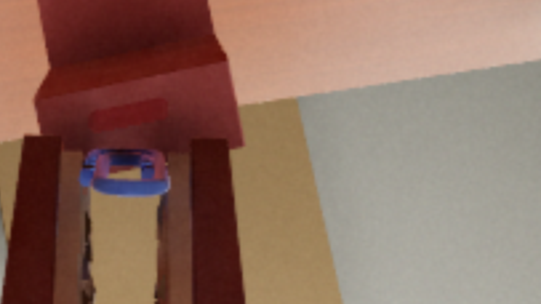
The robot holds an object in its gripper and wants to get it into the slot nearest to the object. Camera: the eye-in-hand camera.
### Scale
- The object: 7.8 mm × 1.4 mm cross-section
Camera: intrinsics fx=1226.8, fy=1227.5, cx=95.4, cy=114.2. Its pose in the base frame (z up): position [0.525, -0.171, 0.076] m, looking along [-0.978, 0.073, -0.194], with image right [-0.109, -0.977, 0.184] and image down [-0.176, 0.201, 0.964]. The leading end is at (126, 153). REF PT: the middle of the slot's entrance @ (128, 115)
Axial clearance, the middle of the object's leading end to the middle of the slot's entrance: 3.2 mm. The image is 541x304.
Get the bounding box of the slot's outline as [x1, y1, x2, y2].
[87, 97, 168, 132]
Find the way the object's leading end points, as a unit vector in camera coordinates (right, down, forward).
[0.03, -0.07, 1.00]
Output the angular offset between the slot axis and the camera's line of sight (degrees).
10
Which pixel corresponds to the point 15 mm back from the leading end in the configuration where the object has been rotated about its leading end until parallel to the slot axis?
(123, 187)
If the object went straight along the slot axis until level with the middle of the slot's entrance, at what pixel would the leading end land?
(126, 147)
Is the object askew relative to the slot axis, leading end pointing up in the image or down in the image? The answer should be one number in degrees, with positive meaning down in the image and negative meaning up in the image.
6
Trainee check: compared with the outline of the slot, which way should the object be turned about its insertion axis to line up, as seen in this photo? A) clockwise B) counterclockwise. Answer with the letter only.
B
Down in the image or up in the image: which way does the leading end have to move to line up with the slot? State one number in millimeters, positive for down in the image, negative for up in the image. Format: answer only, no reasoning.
-3.5
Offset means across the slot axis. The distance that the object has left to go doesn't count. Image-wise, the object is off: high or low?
Low
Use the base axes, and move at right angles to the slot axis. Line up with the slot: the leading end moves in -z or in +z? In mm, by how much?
3.1 mm -z
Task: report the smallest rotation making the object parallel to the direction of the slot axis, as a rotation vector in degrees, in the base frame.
[-1, -6, 1]
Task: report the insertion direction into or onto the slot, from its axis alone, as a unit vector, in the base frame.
[-0.94, 0.00, -0.35]
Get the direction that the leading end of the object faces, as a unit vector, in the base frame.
[-0.97, 0.03, -0.25]
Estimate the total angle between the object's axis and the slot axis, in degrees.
6
